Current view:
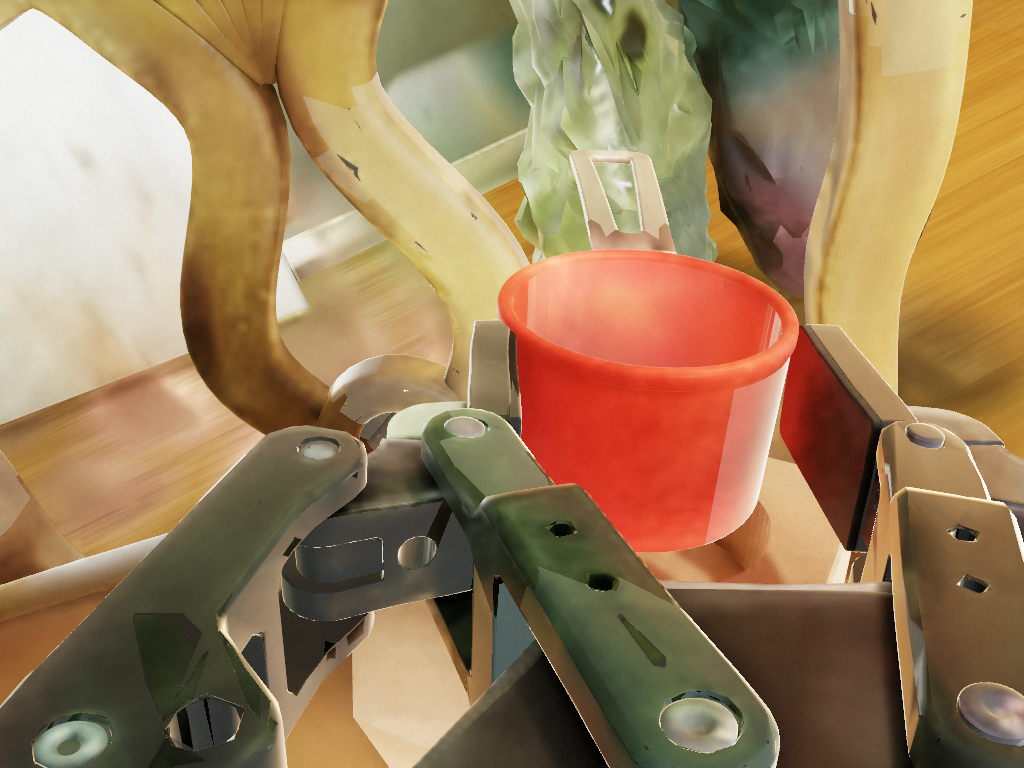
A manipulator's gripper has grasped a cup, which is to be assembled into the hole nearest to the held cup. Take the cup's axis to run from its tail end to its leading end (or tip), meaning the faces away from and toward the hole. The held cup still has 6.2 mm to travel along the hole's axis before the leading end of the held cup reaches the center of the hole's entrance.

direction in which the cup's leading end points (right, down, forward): [-0.04, 0.87, 0.48]

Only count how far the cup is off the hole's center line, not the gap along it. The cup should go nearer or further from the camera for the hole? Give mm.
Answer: Nearer, 2.2 mm.

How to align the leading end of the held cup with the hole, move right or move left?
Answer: right

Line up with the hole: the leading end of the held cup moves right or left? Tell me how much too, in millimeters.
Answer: right, 2.4 mm
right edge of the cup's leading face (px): (758, 490)
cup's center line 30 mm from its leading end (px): (643, 331)
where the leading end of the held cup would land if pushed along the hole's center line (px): (623, 501)
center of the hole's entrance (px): (635, 509)

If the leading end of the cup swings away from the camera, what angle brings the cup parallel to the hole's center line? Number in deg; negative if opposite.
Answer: -6

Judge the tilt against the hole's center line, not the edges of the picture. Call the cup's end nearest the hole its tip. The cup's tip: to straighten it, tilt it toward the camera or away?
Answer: Toward, by 6°.
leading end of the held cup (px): (626, 473)
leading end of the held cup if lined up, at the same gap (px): (638, 480)
